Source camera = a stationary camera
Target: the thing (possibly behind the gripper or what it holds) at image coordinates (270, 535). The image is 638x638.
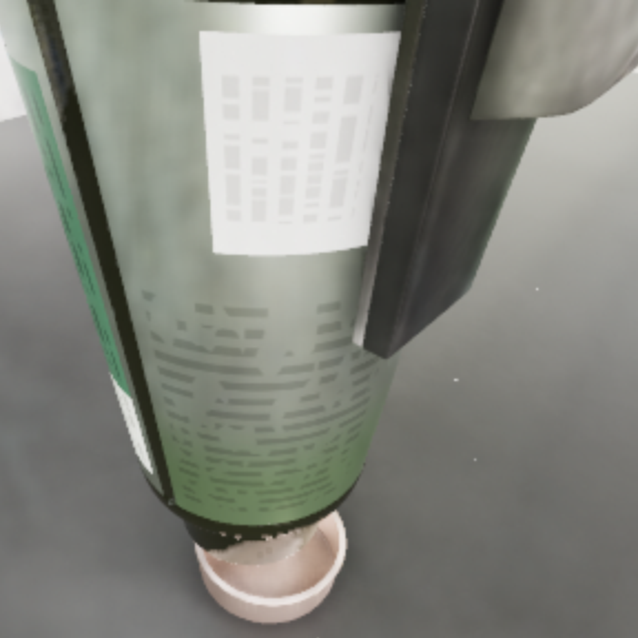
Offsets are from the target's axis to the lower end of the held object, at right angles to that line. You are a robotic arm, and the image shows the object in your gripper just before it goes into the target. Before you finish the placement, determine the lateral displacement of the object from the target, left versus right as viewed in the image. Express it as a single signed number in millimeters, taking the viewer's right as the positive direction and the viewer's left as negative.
-7.3 mm
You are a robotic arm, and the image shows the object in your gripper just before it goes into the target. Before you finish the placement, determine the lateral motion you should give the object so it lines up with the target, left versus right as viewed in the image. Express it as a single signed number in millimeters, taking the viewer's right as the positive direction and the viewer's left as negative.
+7.3 mm
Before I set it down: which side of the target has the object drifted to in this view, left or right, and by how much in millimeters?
Left, 7.3 millimeters
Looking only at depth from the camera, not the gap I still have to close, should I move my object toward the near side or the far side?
Toward the near side.
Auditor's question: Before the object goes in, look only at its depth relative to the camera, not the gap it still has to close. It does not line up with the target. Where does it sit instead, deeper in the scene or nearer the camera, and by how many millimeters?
Deeper in the scene, 7.0 mm
